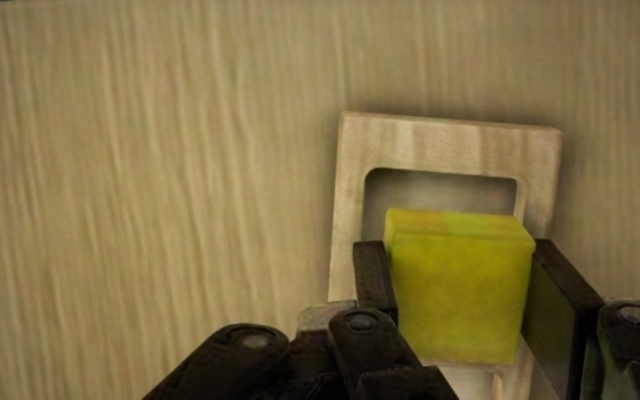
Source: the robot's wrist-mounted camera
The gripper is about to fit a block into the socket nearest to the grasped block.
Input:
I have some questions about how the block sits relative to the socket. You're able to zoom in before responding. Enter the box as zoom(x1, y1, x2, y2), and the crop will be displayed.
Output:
zoom(270, 30, 640, 400)
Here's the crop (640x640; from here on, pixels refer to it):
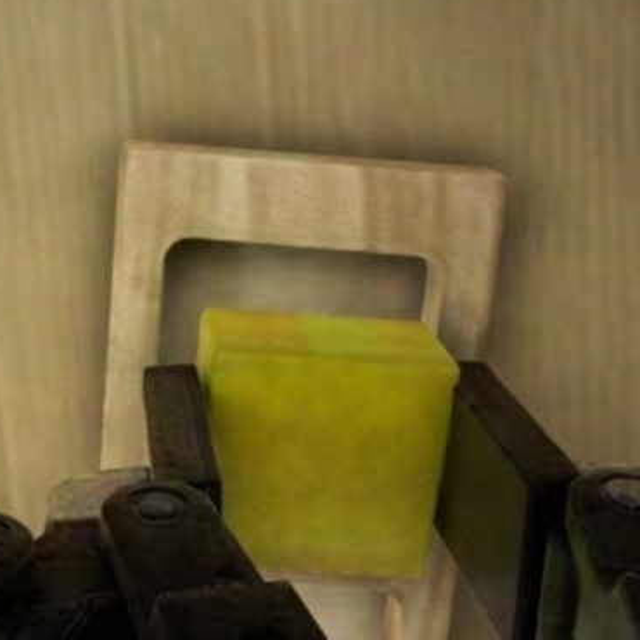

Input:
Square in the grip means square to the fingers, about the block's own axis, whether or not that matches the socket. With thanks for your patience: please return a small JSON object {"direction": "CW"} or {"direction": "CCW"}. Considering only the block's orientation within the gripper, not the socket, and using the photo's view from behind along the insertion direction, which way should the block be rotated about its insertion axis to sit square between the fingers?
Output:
{"direction": "CCW"}

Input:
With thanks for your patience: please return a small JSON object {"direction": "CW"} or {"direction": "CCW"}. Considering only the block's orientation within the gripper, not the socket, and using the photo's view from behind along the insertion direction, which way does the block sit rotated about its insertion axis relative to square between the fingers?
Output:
{"direction": "CW"}

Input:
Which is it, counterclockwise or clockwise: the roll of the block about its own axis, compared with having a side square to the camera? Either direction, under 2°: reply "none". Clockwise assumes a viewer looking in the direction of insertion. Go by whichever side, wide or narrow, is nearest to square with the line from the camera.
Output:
Clockwise

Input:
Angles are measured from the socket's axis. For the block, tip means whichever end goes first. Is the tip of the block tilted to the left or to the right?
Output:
The tip is tilted to the left.

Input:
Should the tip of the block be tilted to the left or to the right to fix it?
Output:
The tip should be tilted to the right.

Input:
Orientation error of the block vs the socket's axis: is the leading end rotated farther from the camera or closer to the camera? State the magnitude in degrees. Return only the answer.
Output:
9° closer

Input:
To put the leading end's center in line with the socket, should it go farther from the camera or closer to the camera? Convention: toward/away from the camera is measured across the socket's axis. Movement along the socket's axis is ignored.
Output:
Closer

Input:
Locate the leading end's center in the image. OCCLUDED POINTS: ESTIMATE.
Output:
(300,414)

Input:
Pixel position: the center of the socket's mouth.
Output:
(291,378)

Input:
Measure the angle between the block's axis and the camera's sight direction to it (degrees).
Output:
26

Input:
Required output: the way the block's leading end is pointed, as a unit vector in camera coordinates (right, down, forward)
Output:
[-0.01, -0.32, 0.95]

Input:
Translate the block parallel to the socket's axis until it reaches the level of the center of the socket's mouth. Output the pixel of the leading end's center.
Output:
(297,404)
